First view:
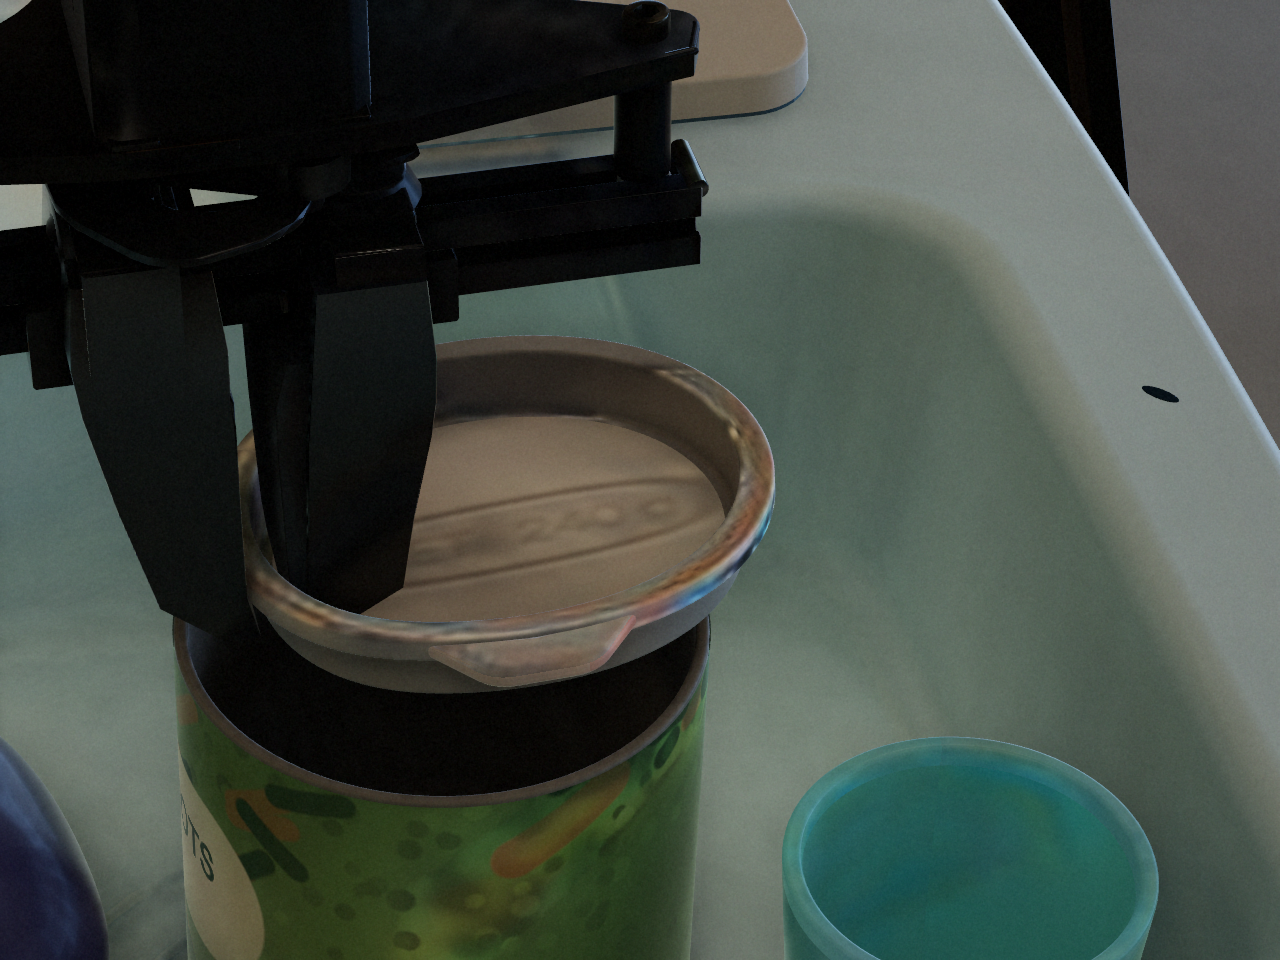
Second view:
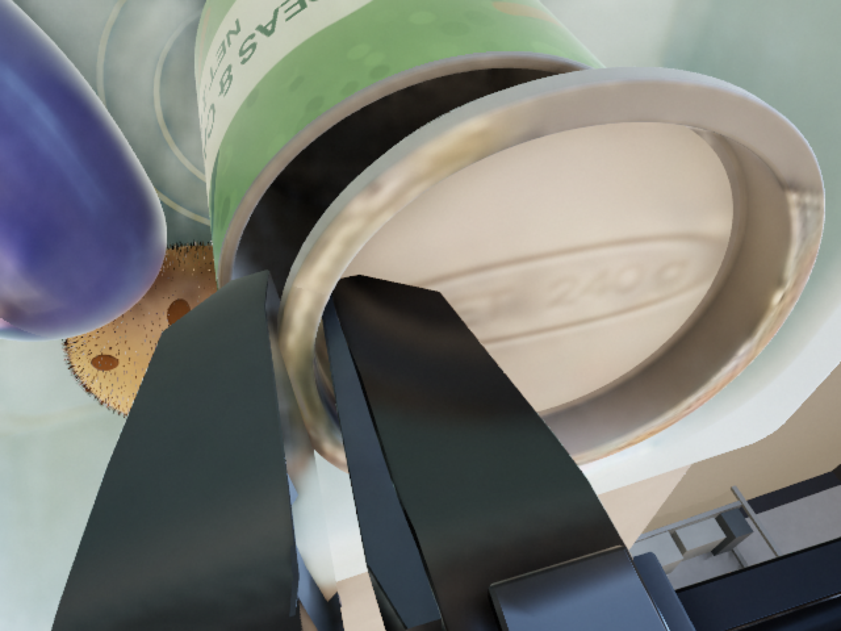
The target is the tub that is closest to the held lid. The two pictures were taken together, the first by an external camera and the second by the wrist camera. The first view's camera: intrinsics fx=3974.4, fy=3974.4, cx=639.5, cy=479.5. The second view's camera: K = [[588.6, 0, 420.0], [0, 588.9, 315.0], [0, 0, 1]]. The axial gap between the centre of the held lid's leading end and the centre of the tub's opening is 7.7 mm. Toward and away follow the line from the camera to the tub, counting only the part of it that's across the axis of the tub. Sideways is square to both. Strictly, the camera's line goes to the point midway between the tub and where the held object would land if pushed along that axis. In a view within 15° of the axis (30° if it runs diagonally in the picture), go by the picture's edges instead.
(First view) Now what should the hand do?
Tilt the held lid's back end 6 deg to the right and 5 deg toward the viewer, pivoting on its leading end. Move the held lid 6 mm to the left and 3 mm toward the viewer. Then slide it straight in.
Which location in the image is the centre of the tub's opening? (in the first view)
(442, 621)
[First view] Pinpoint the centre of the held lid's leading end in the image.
(500, 552)
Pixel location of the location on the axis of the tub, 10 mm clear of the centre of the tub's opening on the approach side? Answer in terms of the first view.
(444, 554)
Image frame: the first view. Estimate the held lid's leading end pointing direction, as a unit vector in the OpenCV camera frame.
[0.06, 0.83, 0.56]
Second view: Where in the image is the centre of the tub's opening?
(455, 275)
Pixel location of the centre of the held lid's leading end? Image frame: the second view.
(526, 292)
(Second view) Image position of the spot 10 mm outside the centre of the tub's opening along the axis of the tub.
(481, 329)
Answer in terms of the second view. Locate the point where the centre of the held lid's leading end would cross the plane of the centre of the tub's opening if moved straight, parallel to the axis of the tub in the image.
(504, 253)
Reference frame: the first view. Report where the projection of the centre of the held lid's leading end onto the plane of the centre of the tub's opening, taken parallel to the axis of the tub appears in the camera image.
(499, 603)
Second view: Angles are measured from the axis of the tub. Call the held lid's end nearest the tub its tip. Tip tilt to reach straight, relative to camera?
7° toward the camera.
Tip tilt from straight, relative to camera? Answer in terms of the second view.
7° away from the camera.
